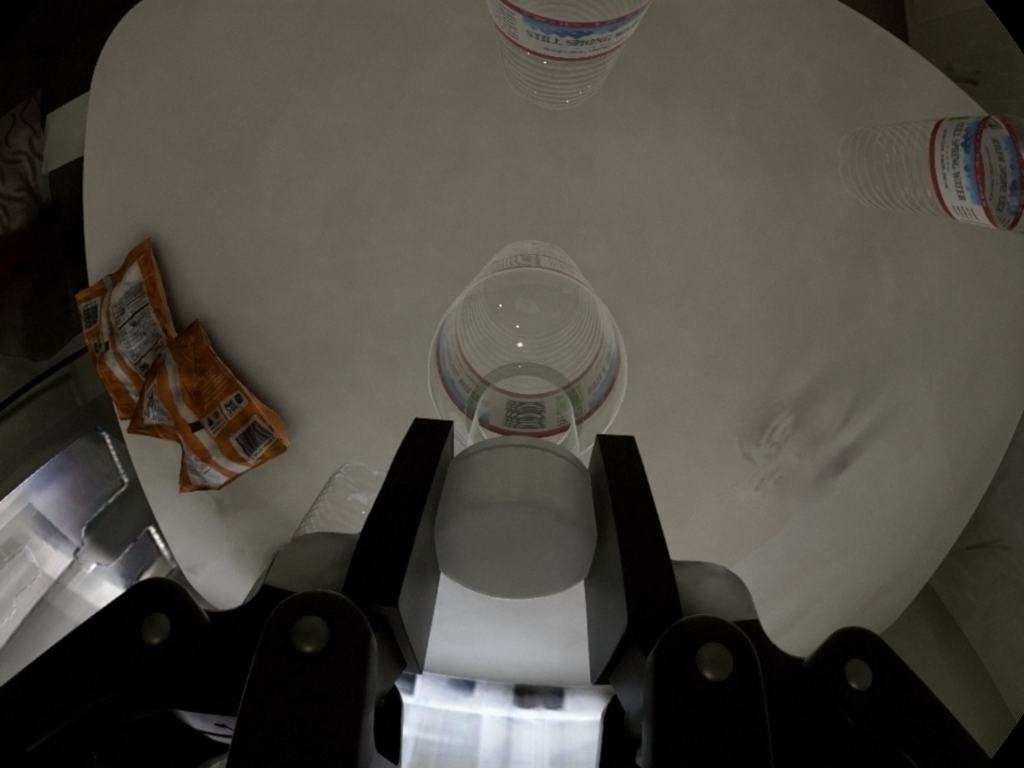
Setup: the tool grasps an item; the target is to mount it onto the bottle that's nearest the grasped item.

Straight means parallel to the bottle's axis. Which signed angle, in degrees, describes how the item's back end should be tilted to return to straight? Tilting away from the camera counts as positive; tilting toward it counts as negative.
-5°

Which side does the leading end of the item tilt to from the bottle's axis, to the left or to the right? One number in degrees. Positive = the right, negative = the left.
0

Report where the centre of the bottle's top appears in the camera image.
x=524, y=420

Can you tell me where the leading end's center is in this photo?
x=516, y=496

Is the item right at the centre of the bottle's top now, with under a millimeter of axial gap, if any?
no

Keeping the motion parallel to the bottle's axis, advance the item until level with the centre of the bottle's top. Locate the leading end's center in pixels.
x=521, y=419
